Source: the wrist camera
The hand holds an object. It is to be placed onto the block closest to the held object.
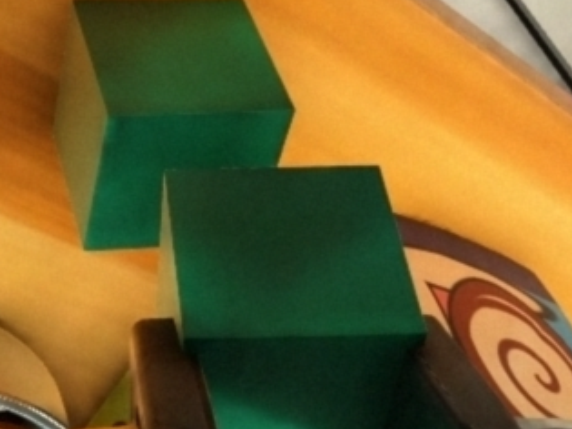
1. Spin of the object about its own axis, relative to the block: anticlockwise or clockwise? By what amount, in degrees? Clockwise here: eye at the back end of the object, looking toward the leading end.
anticlockwise, 7°
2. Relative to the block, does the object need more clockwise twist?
Yes.
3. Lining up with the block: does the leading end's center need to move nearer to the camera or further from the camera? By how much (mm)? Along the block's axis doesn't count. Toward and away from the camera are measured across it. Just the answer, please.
further, 3.4 mm
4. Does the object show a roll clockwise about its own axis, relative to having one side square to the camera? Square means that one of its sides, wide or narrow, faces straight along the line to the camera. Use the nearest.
yes
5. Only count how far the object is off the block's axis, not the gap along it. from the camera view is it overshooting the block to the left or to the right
to the right
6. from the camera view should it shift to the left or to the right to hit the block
to the left
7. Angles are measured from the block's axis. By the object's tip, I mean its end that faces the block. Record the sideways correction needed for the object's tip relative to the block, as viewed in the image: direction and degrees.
Left, 9°
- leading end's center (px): (261, 237)
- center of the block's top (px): (186, 183)
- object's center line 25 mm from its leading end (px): (287, 379)
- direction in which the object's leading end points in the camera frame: [-0.03, -0.72, 0.70]
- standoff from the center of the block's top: 18.3 mm
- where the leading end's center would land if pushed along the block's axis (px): (227, 152)
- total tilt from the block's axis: 9°
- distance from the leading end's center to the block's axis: 8.3 mm
